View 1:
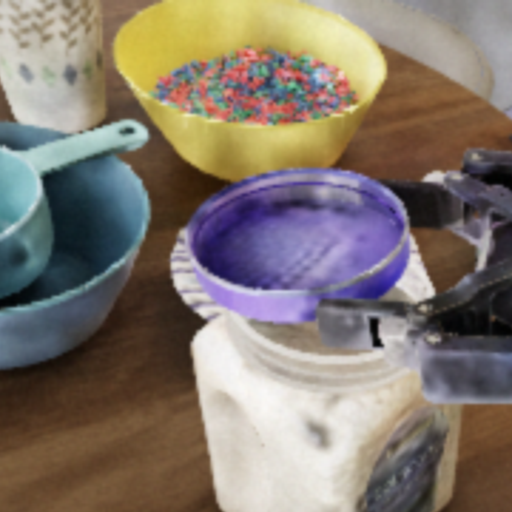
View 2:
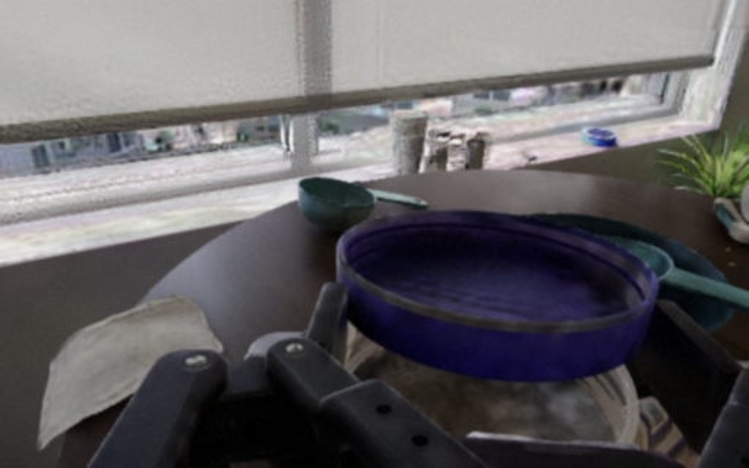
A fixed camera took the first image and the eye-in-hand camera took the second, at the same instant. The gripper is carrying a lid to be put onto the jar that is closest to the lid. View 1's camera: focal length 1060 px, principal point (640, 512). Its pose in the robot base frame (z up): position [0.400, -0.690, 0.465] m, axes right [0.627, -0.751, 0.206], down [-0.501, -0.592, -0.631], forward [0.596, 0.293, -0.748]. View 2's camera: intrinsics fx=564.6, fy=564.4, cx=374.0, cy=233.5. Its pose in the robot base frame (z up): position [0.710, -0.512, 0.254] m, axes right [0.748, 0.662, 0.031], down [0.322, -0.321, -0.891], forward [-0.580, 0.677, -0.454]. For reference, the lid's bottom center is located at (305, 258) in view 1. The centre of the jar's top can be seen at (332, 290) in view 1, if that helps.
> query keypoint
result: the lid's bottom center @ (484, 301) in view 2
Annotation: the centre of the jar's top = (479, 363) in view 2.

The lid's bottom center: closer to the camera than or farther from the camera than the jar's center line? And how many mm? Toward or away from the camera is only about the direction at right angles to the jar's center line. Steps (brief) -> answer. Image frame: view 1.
View 1: bottom at (305, 258), jar at (332, 290)
View 2: bottom at (484, 301), jar at (479, 363)
Let g be the gap along the axis, d the offset away from view 1's camera, and s the offset to the right in view 1
s ≈ -11.4 mm
In view 1 it looks 13.4 mm out along the axis: 0.77 g + 0.64 d + 0.01 s = 13.4
In view 2 it looks -1.4 mm across the axis (right is positive): 0.91 d + 0.42 s = -1.4
Solving: g = 14.5 mm, d = 3.7 mm
=> 3.7 mm farther
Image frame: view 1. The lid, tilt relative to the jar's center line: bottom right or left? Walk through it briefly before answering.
Bottom at (305, 258)
10 mm back along its center line: (301, 238)
If it were straight, that would be at (304, 239)
The difference has a component of 3.5 px left
At about 2.43 px/mm, that's 3.5 / 2.43 = 1.4 mm
Its top leans asin(1.4 / 10) = 8° that way, so its bottom points right
=> Right
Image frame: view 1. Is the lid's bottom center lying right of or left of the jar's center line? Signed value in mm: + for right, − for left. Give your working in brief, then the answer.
Bottom at (305, 258), jar at (332, 290)
Gap along the axis ≈ 14.4 mm
Pushed straight on, it lands at (306, 284)
Its miss has a component of 26.4 px left
Scale that way ≈ 2.32 px/mm
Offset = 26.4 / 2.32 = 11.4 mm
=> -11.4
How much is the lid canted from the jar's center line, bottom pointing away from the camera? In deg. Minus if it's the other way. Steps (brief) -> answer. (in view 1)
Bottom at (305, 258)
10 mm back along its center line: (301, 238)
If it were straight, that would be at (304, 239)
The difference has a component of 0.6 px farther from the camera
At about 1.44 px/mm, that's 0.6 / 1.44 = 0.4 mm
Its top leans asin(0.4 / 10) = 2° that way, so its bottom points closer to the camera
=> -2
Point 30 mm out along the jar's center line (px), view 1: (331, 235)
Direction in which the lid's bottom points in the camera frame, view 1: [-0.06, 0.65, 0.76]
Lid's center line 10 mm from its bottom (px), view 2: (487, 271)
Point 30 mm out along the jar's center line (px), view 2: (492, 278)
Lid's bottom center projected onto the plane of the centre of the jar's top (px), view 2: (478, 339)
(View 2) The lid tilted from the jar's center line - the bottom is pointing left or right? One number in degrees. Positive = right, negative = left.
1
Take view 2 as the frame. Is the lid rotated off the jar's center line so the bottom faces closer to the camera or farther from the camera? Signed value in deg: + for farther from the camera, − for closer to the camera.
-9
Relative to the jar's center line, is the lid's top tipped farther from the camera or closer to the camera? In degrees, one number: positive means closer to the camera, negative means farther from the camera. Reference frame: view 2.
-9
